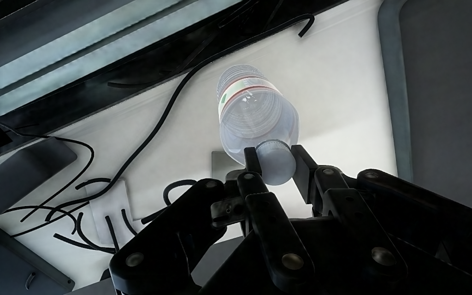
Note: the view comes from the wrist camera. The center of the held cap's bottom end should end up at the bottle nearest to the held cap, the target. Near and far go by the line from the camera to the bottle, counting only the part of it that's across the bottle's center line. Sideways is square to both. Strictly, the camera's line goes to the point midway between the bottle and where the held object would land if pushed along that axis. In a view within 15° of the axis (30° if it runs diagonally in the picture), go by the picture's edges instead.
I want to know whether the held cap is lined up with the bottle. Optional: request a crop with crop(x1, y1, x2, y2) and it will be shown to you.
crop(220, 100, 320, 200)
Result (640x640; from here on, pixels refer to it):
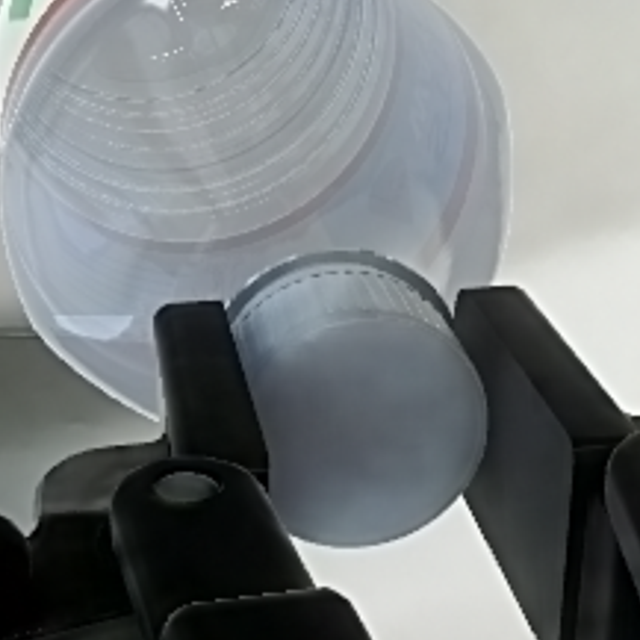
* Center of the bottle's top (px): [310, 319]
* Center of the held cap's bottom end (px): [330, 369]
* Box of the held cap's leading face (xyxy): [200, 246, 460, 485]
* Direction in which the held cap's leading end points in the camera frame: [-0.04, -0.36, 0.93]
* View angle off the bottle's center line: 30 degrees
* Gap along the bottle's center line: 8.5 mm
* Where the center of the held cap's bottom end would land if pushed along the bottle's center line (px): [314, 331]

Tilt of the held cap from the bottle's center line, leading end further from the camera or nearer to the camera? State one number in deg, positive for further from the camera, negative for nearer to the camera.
6

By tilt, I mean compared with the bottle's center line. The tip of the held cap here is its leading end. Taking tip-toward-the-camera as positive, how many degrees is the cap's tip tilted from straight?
-6 degrees

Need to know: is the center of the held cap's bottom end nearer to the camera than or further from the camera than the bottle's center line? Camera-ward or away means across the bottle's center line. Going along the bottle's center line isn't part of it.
Further

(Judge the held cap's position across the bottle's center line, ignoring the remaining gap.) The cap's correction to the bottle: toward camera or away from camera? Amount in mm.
Toward camera, 1.7 mm.
